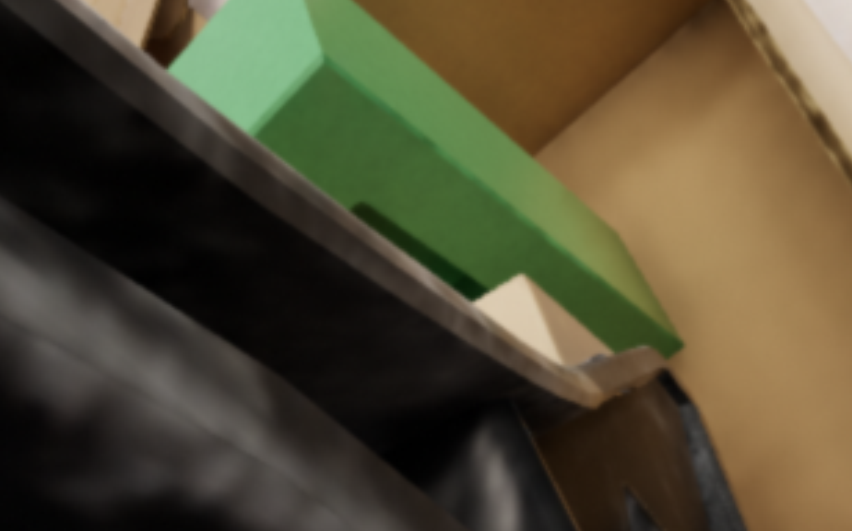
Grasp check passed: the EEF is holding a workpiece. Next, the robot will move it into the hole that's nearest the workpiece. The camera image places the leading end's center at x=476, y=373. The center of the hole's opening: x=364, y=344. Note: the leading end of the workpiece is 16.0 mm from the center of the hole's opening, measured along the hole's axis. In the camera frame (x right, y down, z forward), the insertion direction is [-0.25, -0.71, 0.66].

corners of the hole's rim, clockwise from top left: x=183, y=370, x=360, y=199, x=532, y=320, x=366, y=456
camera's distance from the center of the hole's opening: 14.8 cm
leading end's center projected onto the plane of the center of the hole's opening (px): x=445, y=293

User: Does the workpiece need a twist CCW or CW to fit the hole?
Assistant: It needs a 7° twist CCW.

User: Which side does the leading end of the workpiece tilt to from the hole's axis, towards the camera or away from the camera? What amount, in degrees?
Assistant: towards, 13 degrees

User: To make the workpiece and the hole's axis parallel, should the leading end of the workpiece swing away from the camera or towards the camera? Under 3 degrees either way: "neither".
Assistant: away

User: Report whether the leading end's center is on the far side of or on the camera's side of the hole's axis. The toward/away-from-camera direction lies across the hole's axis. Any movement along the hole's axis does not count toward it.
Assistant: camera's side

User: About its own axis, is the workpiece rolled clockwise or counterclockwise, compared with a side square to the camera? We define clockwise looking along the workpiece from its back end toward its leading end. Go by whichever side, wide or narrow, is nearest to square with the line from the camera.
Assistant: counterclockwise
